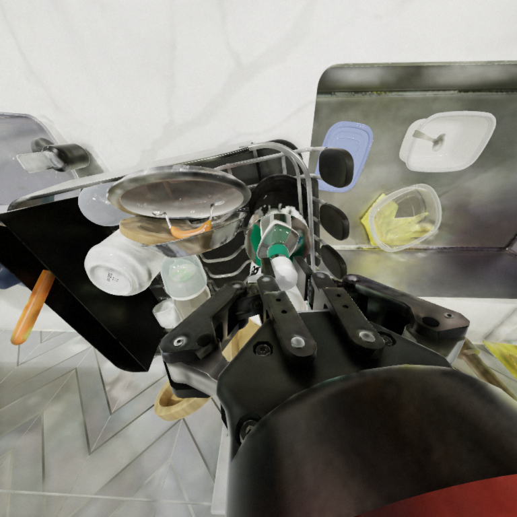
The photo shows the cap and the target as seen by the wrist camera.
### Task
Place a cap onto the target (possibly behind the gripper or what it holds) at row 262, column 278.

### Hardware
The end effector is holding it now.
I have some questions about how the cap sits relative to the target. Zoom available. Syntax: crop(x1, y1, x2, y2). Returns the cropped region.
crop(240, 220, 340, 320)
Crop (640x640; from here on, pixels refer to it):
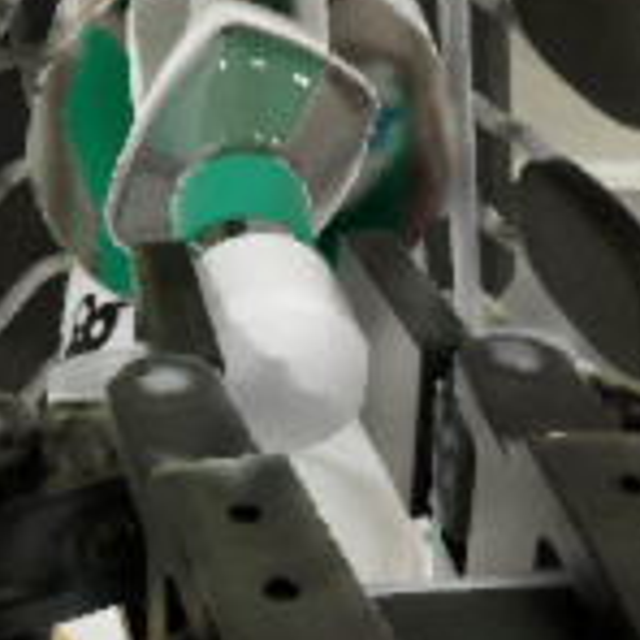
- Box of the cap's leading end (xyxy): [169, 233, 338, 380]
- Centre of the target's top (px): (246, 273)
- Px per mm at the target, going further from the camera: 5.8
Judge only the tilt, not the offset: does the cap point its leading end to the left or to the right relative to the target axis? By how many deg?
Left, 9°
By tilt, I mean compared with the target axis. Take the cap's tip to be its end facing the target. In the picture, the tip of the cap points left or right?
left
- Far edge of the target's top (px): (250, 330)
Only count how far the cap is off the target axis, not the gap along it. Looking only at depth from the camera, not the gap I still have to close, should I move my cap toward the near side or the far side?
Toward the near side.
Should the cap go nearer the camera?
Yes
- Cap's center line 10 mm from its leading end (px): (269, 349)
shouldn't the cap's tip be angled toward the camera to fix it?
yes
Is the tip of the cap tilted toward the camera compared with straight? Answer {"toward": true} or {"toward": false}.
{"toward": false}
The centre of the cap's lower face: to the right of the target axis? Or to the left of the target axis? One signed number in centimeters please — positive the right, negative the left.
+0.07
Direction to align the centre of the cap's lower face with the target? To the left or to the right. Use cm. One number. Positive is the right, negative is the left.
-0.07
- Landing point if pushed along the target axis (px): (251, 281)
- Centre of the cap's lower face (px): (254, 309)
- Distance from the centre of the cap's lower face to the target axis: 0.16 cm
